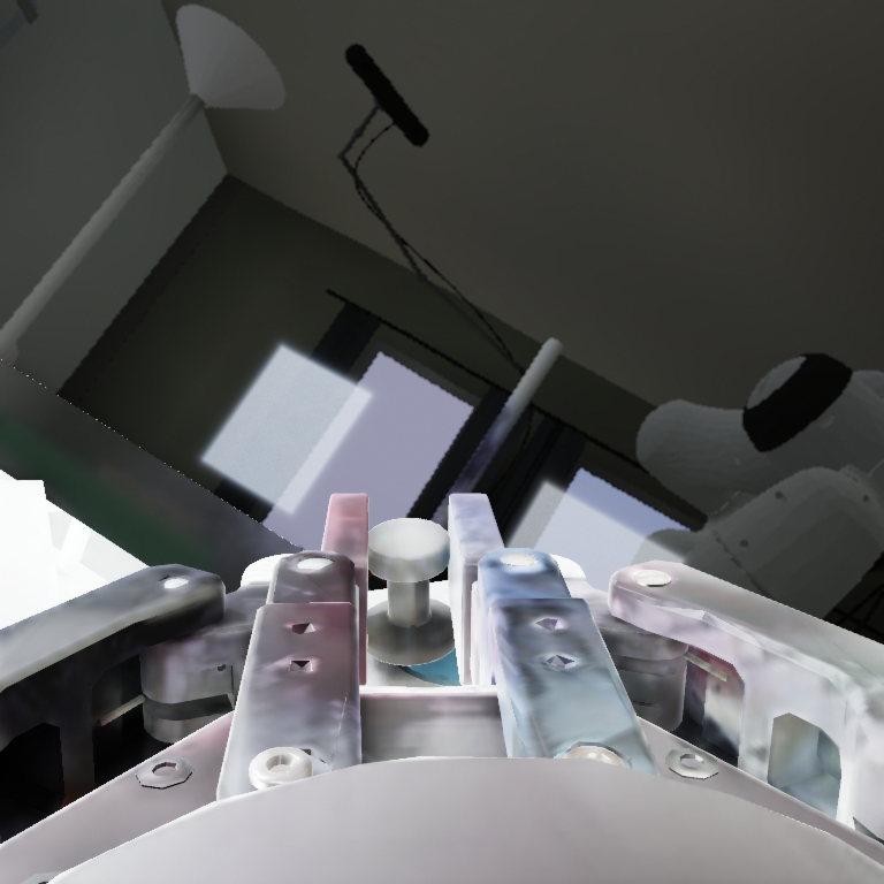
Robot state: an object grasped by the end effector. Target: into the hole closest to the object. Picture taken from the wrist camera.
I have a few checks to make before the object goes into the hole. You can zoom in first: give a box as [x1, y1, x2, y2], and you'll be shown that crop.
[260, 460, 590, 790]
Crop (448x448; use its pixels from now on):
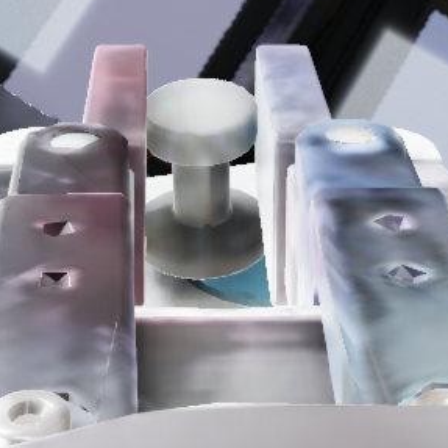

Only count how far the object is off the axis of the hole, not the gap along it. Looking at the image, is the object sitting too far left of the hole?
Yes

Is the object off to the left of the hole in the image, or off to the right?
It's off to the left.

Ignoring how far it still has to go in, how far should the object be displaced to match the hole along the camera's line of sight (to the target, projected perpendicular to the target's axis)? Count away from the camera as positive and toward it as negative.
+4.5 mm

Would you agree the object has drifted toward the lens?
Yes

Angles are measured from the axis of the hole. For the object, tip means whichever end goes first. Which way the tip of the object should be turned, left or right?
It should be turned to the left.

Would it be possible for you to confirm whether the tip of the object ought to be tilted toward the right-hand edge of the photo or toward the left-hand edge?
It ought to be tilted toward the left-hand edge.
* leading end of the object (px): (203, 239)
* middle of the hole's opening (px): (245, 254)
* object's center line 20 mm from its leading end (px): (199, 116)
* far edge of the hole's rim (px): (252, 216)
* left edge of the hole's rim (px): (176, 238)
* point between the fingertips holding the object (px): (202, 112)
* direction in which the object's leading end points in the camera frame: [0.01, 0.92, 0.39]
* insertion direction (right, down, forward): [-0.19, 0.91, 0.38]
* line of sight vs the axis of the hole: 55.7 degrees
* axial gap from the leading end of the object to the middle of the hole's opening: 4.0 mm
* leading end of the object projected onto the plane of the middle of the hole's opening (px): (198, 262)
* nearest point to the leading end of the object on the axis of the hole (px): (250, 232)
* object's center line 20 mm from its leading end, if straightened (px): (228, 118)
